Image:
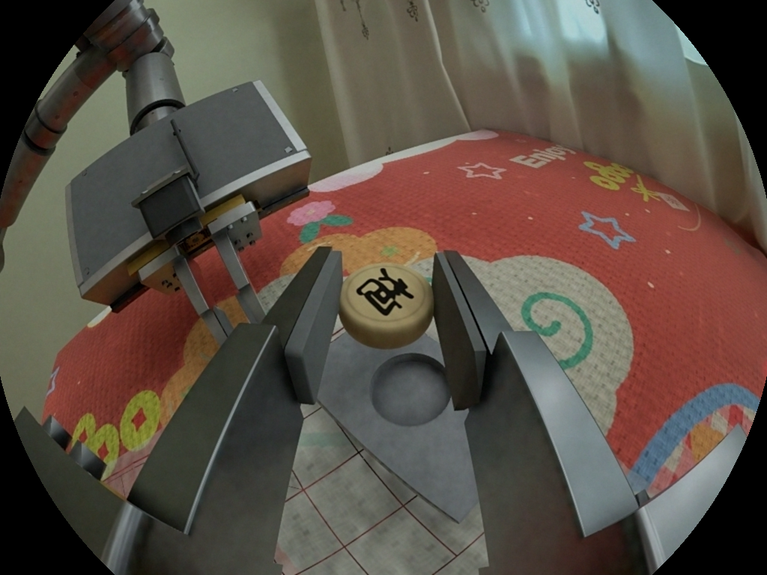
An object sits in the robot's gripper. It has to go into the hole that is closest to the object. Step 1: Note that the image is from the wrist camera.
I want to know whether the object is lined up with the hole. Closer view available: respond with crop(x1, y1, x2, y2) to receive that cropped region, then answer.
crop(260, 250, 520, 510)
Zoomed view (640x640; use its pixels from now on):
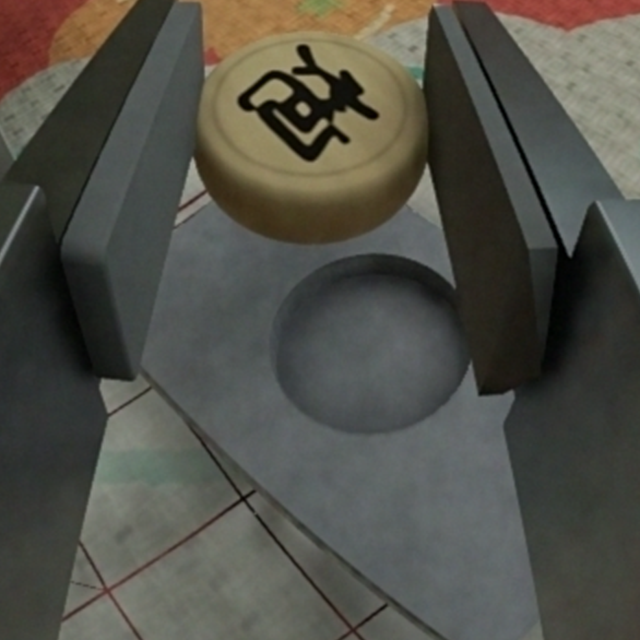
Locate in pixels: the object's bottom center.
[310, 162]
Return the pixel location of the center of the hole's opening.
[370, 338]
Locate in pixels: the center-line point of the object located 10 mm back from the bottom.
[311, 106]
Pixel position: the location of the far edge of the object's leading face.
[298, 89]
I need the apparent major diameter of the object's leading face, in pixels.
213
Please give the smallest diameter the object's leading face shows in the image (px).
162
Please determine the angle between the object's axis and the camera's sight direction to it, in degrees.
40.4
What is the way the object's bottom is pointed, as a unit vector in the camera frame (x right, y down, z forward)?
[-0.01, 0.72, 0.69]
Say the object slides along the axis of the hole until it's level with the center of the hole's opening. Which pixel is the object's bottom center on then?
[332, 269]
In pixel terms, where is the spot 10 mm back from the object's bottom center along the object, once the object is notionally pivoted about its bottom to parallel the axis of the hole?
[298, 105]
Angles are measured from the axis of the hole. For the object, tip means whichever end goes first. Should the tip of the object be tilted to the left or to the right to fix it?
The tip should be tilted to the right.
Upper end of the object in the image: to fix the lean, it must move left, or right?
left
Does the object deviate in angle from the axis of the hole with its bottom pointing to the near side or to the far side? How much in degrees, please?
1.8° to the far side
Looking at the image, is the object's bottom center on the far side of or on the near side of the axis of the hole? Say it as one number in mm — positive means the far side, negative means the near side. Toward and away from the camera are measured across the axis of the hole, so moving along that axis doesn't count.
12.9
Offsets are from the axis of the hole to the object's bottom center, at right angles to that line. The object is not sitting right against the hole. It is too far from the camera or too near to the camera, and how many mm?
Too far from the camera, by 12.9 mm.
